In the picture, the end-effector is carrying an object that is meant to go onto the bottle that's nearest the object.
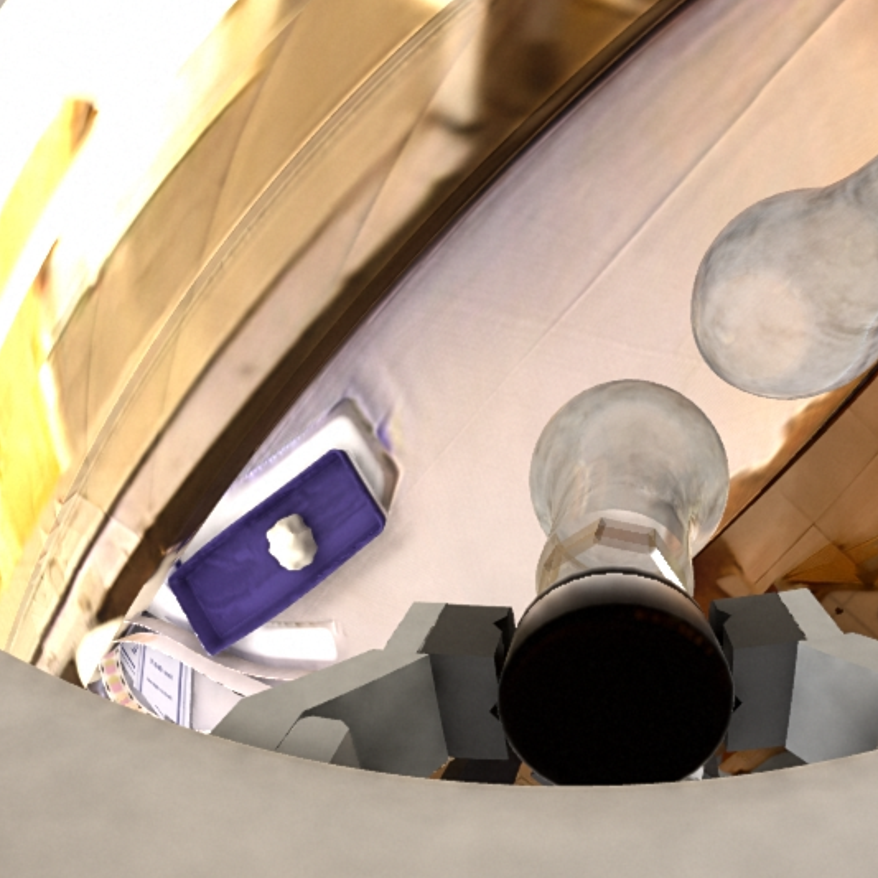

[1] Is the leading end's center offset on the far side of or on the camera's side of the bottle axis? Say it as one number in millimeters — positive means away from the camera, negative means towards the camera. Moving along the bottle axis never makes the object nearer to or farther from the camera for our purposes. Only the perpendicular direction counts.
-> 6

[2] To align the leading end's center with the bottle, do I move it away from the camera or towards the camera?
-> Towards

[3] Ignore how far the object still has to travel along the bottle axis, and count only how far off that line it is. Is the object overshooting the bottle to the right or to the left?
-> right

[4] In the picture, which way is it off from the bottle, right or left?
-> right

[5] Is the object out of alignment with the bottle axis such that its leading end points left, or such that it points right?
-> Left

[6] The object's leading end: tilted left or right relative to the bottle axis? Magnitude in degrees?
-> Left, 4.5 deg
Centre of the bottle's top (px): [609, 609]
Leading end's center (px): [613, 656]
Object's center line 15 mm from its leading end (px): [616, 705]
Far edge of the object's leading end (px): [600, 736]
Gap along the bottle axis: 4 mm
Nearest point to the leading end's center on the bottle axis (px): [608, 619]
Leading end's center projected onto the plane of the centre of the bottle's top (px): [614, 645]
